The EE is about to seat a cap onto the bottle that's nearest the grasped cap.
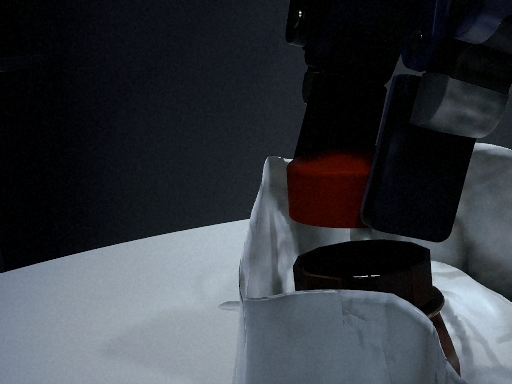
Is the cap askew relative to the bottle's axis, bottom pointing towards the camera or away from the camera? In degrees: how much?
towards, 1°

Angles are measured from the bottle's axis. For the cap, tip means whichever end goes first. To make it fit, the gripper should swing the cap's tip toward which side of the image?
Right

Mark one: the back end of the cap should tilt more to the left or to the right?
left

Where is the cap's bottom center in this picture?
[369, 209]

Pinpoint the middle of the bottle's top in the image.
[361, 257]

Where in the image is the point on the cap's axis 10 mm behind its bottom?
[367, 172]

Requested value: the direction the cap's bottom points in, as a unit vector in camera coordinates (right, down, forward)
[0.08, 0.98, 0.18]

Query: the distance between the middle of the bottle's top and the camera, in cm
21.5 cm

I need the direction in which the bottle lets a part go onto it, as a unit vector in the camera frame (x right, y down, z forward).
[0.12, 0.97, 0.19]

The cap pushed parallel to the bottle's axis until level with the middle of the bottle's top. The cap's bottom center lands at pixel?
[373, 254]
